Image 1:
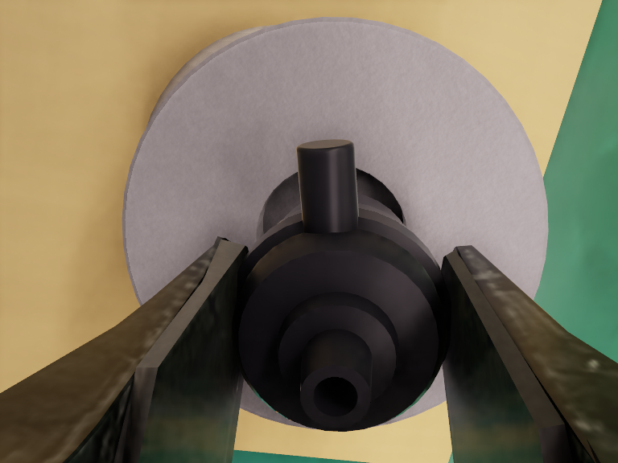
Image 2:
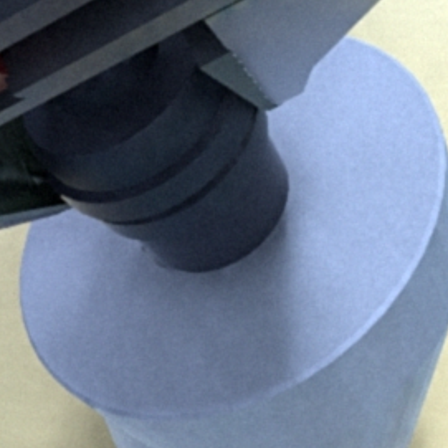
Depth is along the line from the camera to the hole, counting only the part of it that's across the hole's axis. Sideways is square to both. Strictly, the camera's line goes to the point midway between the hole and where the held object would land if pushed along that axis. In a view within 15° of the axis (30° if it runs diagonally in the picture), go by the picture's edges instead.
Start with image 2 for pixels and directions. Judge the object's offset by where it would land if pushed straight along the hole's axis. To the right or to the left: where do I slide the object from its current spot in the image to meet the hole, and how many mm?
To the left, 1 mm
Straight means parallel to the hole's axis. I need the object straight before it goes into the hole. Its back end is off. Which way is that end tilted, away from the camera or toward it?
Toward the camera.
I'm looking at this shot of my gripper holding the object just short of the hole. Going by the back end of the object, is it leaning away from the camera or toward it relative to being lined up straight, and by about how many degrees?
Toward the camera, 3°
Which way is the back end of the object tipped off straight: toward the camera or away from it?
The back end is tipped toward the camera.
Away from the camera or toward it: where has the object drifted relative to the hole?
Toward it
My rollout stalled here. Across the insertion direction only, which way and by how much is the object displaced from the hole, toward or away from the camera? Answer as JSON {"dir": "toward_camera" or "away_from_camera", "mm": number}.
{"dir": "toward_camera", "mm": 4}
